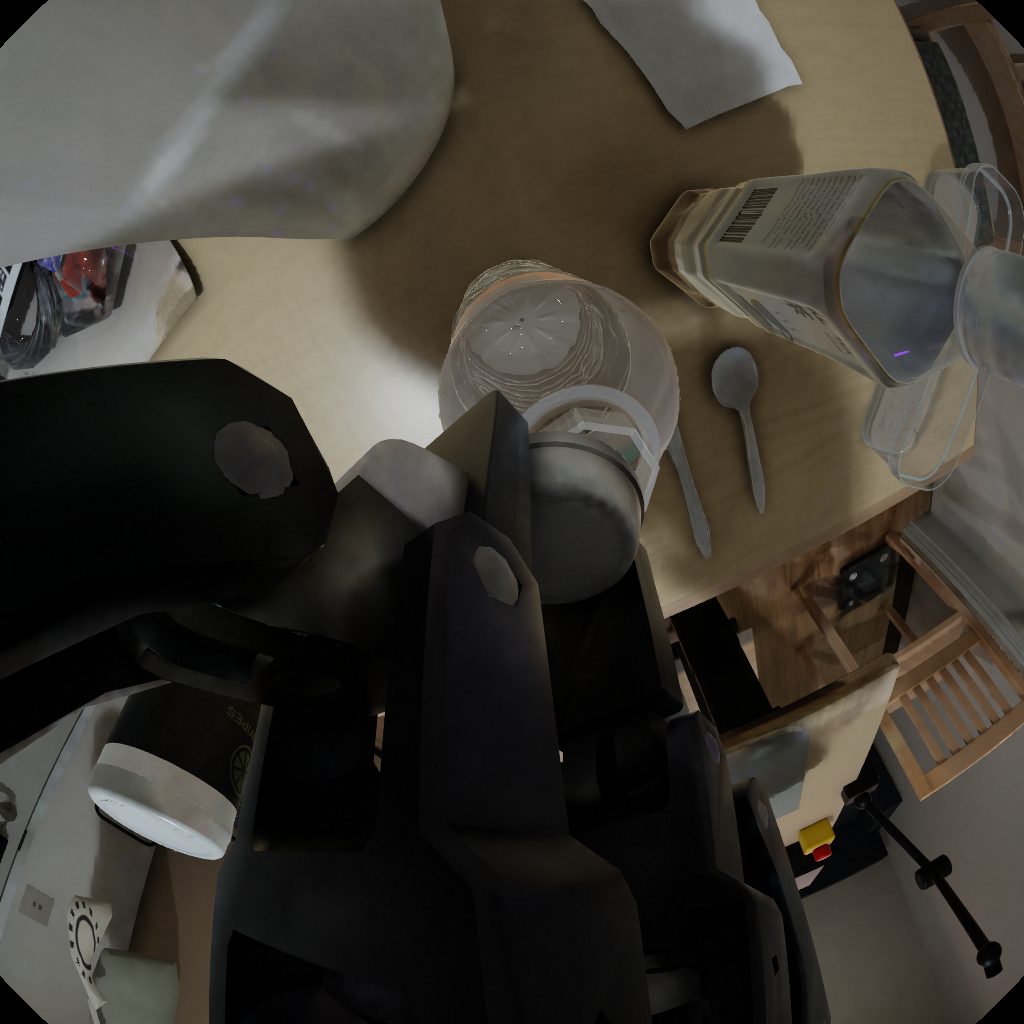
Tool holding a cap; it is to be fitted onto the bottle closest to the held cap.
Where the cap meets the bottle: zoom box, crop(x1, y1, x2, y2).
crop(370, 360, 730, 720)
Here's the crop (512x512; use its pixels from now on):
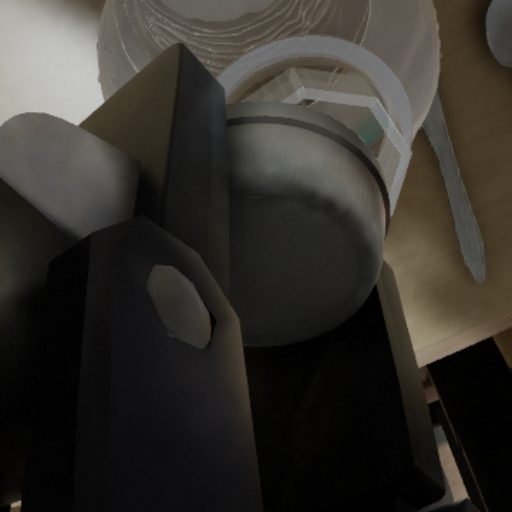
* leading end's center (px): (260, 207)
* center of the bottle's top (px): (319, 176)
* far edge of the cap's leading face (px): (293, 292)
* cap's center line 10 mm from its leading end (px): (259, 266)
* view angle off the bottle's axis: 31°
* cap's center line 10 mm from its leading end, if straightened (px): (272, 256)
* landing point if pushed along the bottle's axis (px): (255, 186)
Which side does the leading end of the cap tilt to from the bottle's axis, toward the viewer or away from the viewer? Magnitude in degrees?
5° toward
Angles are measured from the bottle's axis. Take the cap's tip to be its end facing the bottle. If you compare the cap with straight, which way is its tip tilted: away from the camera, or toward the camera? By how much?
Toward the camera, 5 degrees
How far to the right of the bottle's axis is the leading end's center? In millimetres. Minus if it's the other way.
-8.0
